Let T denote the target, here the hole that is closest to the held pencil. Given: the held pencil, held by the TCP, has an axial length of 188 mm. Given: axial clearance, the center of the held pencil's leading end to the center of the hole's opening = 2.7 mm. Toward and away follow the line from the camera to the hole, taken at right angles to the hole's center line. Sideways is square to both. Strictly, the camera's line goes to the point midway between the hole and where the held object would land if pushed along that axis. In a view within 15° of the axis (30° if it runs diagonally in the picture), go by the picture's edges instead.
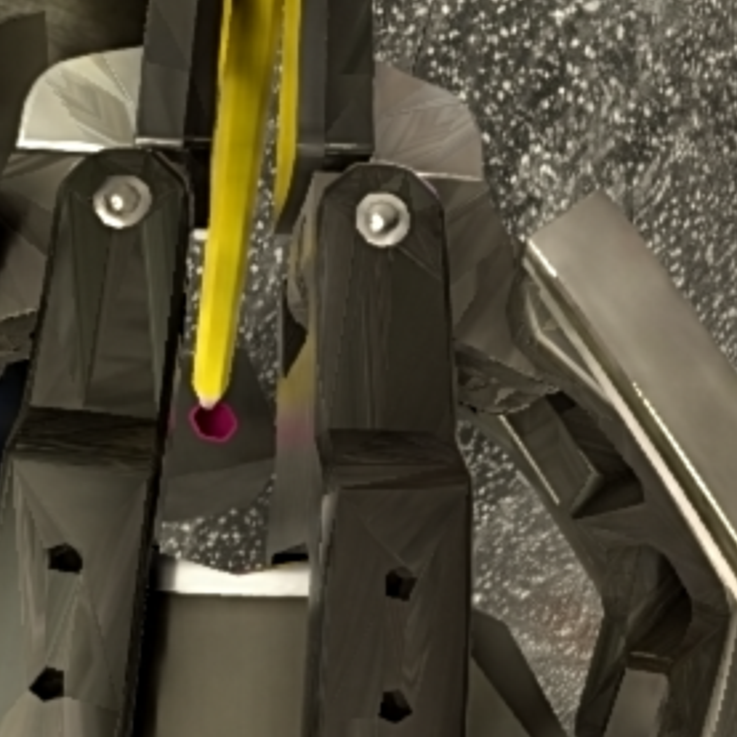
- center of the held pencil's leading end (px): (206, 412)
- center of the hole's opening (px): (213, 420)
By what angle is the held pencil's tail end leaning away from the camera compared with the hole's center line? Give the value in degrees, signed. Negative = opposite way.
-8
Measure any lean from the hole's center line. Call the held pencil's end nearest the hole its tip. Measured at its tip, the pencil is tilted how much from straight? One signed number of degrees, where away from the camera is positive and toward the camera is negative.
+8°
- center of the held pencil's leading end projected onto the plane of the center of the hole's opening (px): (203, 418)
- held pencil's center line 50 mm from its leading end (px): (224, 272)
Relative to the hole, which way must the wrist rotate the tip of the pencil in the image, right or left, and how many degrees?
Left, 11 degrees
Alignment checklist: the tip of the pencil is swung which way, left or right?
right
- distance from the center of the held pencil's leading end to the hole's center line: 2.4 mm
